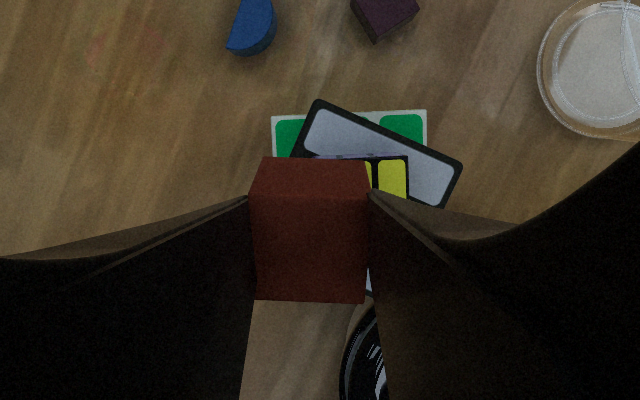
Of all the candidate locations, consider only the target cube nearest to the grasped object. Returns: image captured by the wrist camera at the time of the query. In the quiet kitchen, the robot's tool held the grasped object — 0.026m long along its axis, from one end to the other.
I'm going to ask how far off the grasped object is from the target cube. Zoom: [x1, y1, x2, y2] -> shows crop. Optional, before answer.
[150, 10, 500, 360]
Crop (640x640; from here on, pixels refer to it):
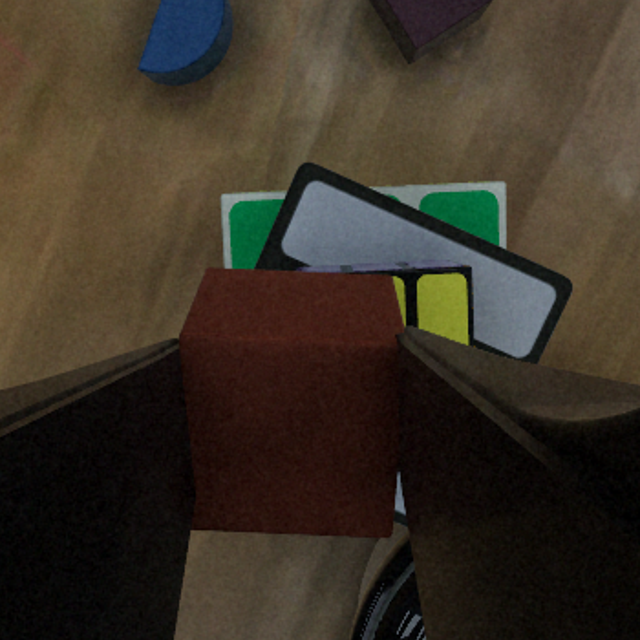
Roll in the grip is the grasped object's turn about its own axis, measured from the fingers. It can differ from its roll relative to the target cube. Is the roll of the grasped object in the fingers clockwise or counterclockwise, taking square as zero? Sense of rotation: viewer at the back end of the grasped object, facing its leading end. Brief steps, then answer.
Across its leading end, its midline runs from (205, 353) to (386, 360)
Square in the fingers, that would run from (205, 361) to (386, 352)
So it's rolled about 6° clockwise
=> Clockwise
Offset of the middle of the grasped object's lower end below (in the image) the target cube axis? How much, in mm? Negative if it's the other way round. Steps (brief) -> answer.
Leading end at (296, 356), target cube at (382, 363)
Gap along the axis ≈ 12.6 mm
Pushed straight on, it lands at (299, 345)
Its miss has a component of 17.6 px up in the image
Scale that way ≈ 6.4 px/mm
Offset = 17.6 / 6.4 = 2.8 mm
=> -2.8
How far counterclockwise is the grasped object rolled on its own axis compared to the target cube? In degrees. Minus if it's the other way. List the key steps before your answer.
Across its leading end, its midline runs from (205, 353) to (386, 360)
Matched to the target cube, that would run from (205, 361) to (386, 352)
So it's rolled about 6° clockwise
=> -6
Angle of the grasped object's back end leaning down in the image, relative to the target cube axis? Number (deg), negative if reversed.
14
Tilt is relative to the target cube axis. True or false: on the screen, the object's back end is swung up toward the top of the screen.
False
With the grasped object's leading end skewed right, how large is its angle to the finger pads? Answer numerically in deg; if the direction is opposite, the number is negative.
0
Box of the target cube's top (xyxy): [285, 265, 478, 457]
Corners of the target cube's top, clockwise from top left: (285, 275), (473, 265), (478, 449), (295, 457)
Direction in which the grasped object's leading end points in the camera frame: [0.01, -0.37, 0.93]
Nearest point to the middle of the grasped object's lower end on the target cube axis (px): (387, 376)
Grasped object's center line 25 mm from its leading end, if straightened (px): (287, 387)
